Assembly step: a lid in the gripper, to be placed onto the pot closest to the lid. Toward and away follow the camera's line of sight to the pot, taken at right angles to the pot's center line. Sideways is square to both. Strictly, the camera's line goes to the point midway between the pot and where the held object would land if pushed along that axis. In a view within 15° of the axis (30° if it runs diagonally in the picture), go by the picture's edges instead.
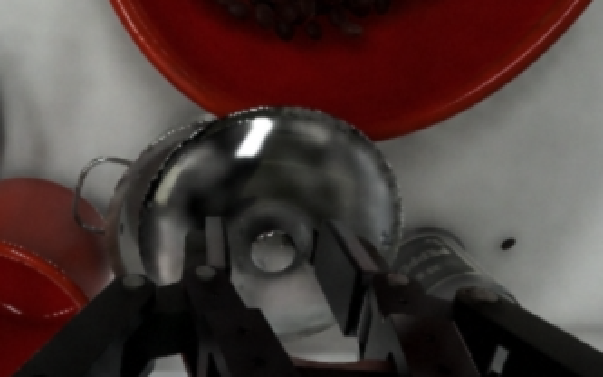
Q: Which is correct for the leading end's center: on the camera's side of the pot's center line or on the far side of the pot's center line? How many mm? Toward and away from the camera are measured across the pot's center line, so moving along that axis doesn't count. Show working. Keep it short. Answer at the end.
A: Leading end at [268, 237], pot at [226, 238]
Gap along the axis ≈ 21.8 mm
Pushed straight on, it lands at [257, 214]
Its miss has a component of 13.5 px towards the camera
Scale that way ≈ 2.25 px/mm
Offset = 13.5 / 2.25 = 6.0 mm
Answer: camera's side, 6.0 mm
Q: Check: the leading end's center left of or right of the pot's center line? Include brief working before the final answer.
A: Leading end at [268, 237], pot at [226, 238]
Gap along the axis ≈ 21.8 mm
Pushed straight on, it lands at [257, 214]
Its miss has a component of 37.9 px right
Scale that way ≈ 2.51 px/mm
Offset = 37.9 / 2.51 = 15.1 mm
Answer: right
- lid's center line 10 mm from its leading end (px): [272, 250]
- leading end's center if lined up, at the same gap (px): [232, 264]
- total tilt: 2°
